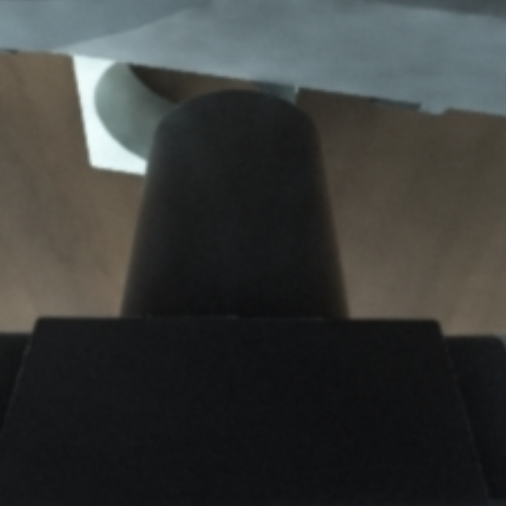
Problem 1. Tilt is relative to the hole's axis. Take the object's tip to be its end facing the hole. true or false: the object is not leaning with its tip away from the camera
false

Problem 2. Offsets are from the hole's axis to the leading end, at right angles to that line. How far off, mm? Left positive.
-12.8 mm

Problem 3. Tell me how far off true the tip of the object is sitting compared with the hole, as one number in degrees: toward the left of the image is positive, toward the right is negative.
7°

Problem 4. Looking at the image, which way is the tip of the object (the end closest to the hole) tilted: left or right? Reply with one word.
left

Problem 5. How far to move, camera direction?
4.0 mm away from the camera.

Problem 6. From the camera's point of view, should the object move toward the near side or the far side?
Toward the far side.
